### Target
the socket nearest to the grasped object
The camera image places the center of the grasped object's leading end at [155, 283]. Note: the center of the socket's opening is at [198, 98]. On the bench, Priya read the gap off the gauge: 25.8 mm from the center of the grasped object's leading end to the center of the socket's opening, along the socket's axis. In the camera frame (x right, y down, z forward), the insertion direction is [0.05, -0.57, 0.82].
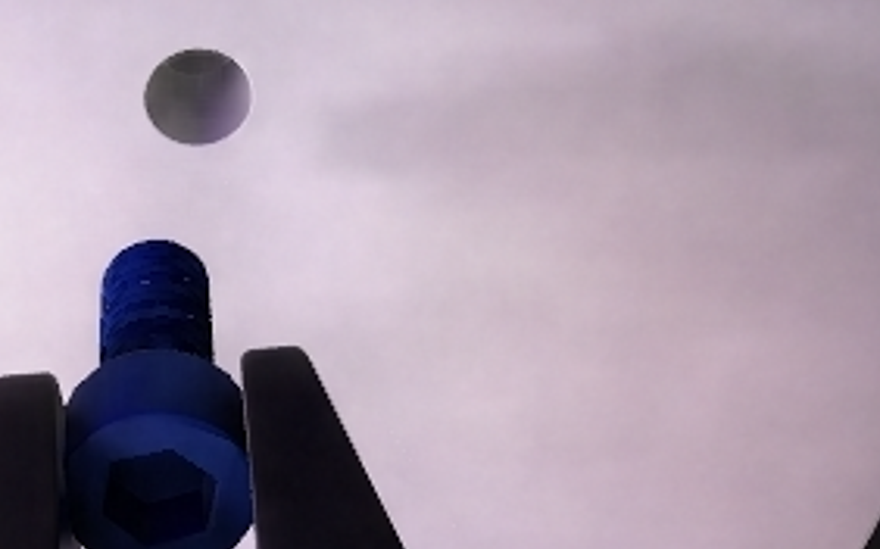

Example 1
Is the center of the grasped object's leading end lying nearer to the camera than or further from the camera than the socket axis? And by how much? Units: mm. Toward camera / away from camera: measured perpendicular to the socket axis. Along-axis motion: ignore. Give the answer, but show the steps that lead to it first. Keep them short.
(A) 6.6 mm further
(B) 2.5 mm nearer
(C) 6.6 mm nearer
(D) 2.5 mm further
Leading end at [155, 283], socket at [198, 98]
Gap along the axis ≈ 25.8 mm
Pushed straight in, it lands at [155, 125]
Its miss has a component of 25.5 px further from the camera
Scale that way ≈ 10.4 px/mm
Offset = 25.5 / 10.4 = 2.5 mm
=> D

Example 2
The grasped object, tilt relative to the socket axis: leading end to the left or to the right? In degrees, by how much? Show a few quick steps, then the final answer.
Leading end at [155, 283]
20 mm back along its center line: [157, 426]
If it were straight, that would be at [155, 443]
The difference has a component of 3.2 px to the right
At about 15.1 px/mm, that's 3.2 / 15.1 = 0.2 mm
Its tail end leans asin(0.2 / 20) = 1° that way, so its leading end points to the left
=> Left, 1 degree

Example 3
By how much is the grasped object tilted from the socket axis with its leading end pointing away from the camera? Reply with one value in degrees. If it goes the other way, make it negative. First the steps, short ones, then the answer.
Leading end at [155, 283]
20 mm back along its center line: [157, 426]
If it were straight, that would be at [155, 443]
The difference has a component of 17.2 px nearer to the camera
At about 12.07 px/mm, that's 17.2 / 12.07 = 1.4 mm
Its tail end leans asin(1.4 / 20) = 4° that way, so its leading end points further from the camera
=> +4

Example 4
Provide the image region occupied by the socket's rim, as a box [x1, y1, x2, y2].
[145, 50, 250, 144]

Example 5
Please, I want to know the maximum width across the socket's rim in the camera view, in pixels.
105 px

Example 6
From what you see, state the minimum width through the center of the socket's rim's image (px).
93 px

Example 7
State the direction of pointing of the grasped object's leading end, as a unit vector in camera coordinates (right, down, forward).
[0.05, -0.51, 0.86]

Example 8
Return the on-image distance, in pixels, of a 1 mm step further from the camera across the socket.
10.5
